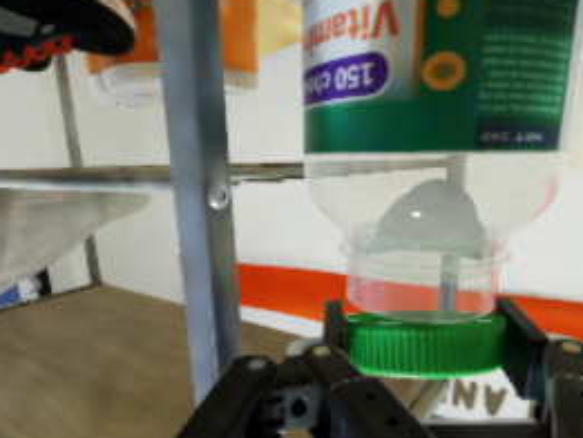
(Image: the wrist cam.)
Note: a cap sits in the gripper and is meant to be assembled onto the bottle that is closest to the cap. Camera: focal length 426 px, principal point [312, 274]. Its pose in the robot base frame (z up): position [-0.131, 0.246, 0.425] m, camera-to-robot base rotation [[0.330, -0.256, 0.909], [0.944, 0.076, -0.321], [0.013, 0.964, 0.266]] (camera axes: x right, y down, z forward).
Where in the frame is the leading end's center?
[416, 315]
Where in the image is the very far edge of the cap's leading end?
[418, 310]
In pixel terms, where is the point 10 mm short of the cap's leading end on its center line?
[417, 343]
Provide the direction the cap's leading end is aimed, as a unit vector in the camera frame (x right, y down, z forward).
[-0.02, -1.00, 0.02]
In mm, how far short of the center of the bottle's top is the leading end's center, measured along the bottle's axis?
9.2 mm
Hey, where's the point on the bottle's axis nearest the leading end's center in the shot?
[416, 321]
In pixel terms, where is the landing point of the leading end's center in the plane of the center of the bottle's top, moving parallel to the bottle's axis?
[418, 292]
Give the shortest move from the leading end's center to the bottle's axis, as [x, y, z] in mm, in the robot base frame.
[-5.7, 0.5, 0.0]
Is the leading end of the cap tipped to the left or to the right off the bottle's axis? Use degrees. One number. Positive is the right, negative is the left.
-5
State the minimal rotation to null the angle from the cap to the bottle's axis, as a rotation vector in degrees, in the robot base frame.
[6, 15, 0]
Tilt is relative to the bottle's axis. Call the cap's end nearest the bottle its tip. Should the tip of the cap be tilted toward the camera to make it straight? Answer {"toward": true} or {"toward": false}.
{"toward": true}
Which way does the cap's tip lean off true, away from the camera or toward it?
Away
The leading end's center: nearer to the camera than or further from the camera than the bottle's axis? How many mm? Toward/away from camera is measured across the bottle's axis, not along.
Can't tell exactly from this view: somewhere between 3.0 mm nearer and 8.0 mm further. I'd look again from closer, or from another side.
